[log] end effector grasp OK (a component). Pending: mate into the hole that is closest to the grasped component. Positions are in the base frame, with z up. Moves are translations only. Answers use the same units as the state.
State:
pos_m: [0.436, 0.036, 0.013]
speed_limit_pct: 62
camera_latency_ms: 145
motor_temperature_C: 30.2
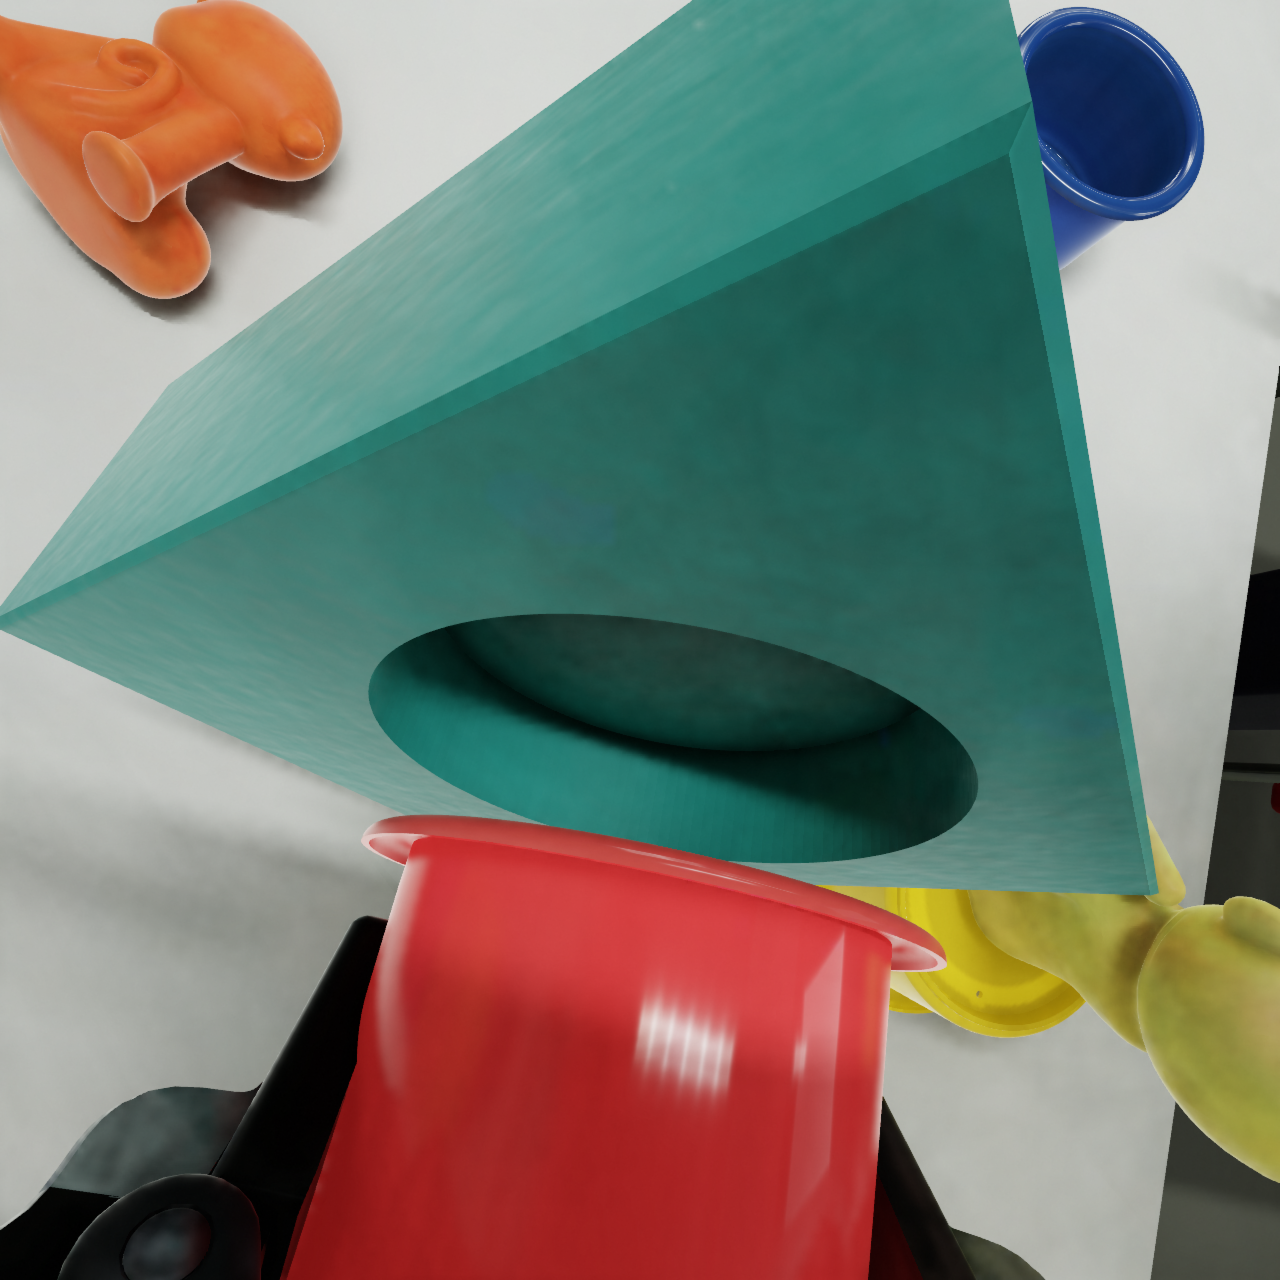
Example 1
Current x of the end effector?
0.436
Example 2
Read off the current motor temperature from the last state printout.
30.2 C
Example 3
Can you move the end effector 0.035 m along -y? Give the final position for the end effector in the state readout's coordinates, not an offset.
[0.436, 0.001, 0.013]
